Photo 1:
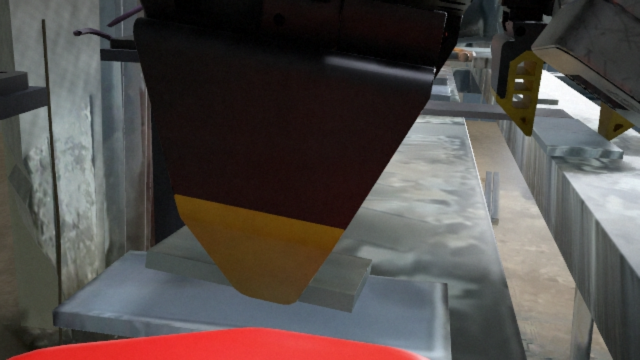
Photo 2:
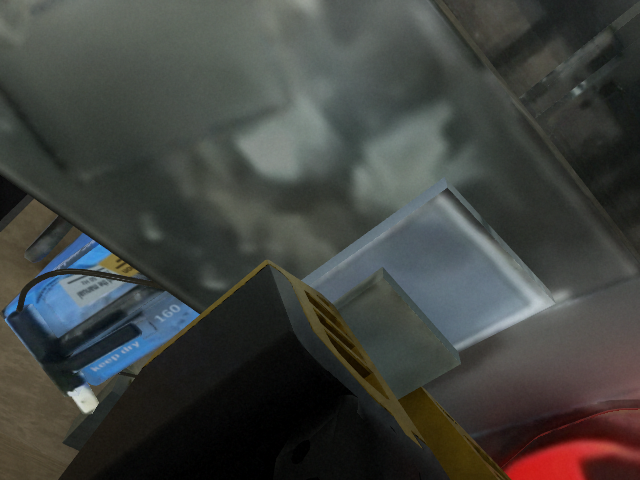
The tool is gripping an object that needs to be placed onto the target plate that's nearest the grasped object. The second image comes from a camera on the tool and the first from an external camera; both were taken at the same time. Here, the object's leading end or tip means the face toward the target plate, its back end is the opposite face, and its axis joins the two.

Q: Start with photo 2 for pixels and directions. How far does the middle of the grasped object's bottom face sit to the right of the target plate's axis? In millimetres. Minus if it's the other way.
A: -1

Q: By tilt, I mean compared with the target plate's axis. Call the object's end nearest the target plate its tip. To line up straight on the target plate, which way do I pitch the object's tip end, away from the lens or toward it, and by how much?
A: Toward the lens, 8°

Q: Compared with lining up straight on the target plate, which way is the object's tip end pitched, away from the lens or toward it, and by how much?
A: Away from the lens, 8°

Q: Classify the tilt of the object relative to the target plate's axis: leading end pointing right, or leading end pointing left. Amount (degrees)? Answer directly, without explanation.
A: 0°

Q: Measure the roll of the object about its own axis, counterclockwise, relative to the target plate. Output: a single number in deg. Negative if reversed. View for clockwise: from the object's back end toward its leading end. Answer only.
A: 0
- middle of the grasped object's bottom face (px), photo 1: [263, 272]
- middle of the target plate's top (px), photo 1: [264, 295]
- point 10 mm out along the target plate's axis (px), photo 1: [265, 261]
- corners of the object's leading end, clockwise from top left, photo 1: [142, 269], [187, 238], [369, 275], [357, 314]
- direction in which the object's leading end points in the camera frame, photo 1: [-0.15, 0.97, 0.19]
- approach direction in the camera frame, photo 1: [-0.04, 0.96, 0.28]
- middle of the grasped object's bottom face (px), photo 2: [337, 365]
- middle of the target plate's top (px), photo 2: [341, 345]
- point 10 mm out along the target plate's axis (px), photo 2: [340, 375]
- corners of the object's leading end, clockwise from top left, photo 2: [222, 381], [382, 266], [462, 348], [302, 444]
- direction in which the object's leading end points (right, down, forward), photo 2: [0.07, -0.47, 0.88]
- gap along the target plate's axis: 7 mm
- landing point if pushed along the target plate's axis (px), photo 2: [338, 346]
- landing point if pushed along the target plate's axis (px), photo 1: [262, 294]
